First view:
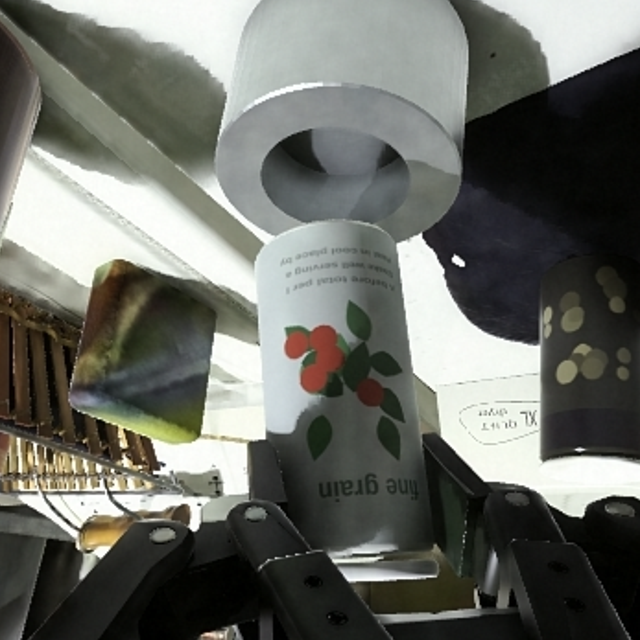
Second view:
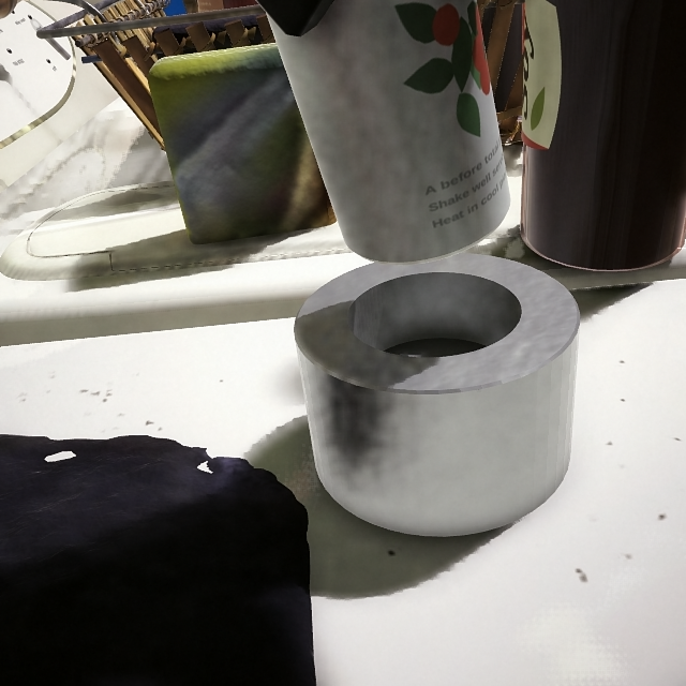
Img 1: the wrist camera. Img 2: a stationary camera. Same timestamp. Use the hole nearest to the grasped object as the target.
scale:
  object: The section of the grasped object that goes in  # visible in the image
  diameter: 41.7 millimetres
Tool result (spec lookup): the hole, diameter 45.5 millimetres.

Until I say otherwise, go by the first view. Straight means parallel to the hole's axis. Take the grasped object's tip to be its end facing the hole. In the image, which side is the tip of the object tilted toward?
Left

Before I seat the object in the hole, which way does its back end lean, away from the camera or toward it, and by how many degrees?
Away from the camera, by 4 degrees.

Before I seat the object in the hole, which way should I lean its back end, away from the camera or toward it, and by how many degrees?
Toward the camera, by 4 degrees.

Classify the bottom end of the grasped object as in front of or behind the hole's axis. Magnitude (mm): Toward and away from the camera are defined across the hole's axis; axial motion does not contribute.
behind, 0.4 mm
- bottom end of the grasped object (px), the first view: x=325, y=254
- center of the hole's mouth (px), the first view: x=334, y=183
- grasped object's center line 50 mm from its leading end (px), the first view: x=337, y=420
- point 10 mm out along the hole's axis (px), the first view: x=330, y=210
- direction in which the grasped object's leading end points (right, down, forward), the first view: [-0.04, -0.97, 0.25]
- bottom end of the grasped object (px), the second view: x=426, y=221
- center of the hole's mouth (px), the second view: x=432, y=310
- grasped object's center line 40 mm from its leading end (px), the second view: x=387, y=60
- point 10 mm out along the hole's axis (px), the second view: x=431, y=276
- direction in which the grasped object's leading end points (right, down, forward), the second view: [0.28, 0.76, 0.59]
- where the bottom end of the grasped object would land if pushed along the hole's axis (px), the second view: x=430, y=310
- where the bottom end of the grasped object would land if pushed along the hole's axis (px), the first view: x=334, y=184
